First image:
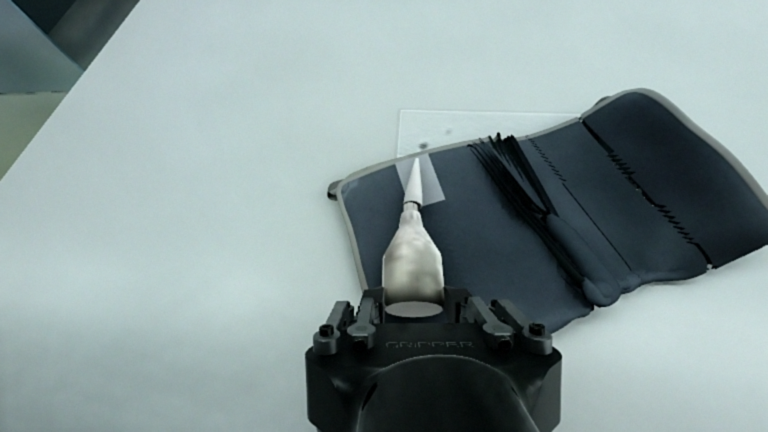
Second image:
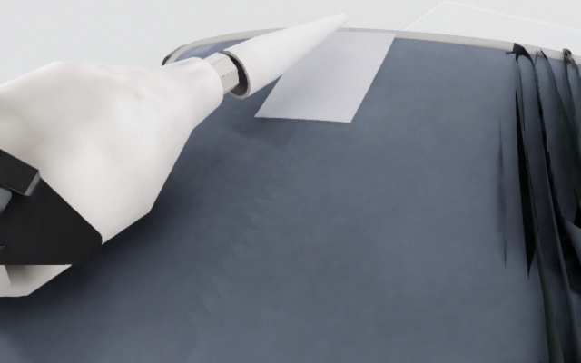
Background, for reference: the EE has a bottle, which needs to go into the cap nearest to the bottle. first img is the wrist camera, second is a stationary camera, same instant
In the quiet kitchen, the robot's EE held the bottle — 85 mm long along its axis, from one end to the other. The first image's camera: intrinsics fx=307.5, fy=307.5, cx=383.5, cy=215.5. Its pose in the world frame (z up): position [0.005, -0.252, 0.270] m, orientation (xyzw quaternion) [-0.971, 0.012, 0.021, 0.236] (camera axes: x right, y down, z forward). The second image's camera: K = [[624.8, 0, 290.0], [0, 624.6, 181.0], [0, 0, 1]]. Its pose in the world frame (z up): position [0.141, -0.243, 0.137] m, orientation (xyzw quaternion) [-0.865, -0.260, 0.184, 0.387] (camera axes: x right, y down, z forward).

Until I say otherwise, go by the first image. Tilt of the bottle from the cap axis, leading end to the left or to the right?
left
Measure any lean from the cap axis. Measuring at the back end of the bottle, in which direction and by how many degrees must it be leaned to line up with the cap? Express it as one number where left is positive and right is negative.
+6°
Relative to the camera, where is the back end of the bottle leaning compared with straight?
Toward the camera
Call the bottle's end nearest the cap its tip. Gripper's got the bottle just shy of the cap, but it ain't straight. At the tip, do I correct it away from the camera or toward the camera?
Toward
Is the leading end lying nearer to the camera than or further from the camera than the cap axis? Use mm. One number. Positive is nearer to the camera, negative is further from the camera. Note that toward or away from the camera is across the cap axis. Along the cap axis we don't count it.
1.4
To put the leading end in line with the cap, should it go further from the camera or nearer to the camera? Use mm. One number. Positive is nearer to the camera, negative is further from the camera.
-1.4
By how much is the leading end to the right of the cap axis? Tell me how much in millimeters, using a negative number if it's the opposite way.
-1.8
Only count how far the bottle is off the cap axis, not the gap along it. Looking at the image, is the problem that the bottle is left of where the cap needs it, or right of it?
It's left of it.
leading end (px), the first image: x=410, y=206
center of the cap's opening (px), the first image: x=412, y=205
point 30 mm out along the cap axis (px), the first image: x=409, y=237
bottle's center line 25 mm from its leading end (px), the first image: x=411, y=232
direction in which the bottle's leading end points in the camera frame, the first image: [0.02, -0.85, 0.53]
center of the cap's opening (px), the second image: x=232, y=75
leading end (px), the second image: x=224, y=71
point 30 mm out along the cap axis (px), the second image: x=150, y=117
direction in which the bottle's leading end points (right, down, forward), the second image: [0.62, -0.49, 0.61]
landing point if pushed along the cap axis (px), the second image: x=228, y=69
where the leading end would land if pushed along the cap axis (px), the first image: x=410, y=204
